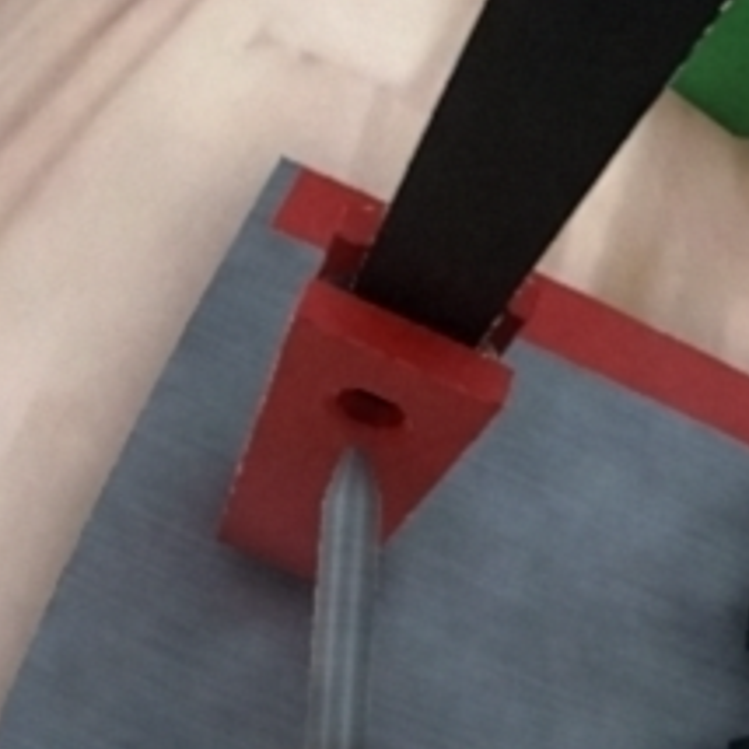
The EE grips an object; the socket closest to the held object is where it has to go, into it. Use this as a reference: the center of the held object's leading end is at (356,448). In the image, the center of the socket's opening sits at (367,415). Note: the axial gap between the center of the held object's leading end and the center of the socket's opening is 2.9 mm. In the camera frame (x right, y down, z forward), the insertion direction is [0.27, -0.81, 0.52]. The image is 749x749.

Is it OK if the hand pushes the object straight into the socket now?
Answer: Not yet. Tilt the object's tail end 15.9° to the left and 8.9° toward the viewer, pivoting on its leading end. Move the object 2 mm toward the viewer. Then guide it straight in.
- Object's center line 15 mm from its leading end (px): (346,589)
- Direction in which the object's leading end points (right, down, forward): [0.04, -0.94, 0.35]
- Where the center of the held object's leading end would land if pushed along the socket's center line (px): (365,425)
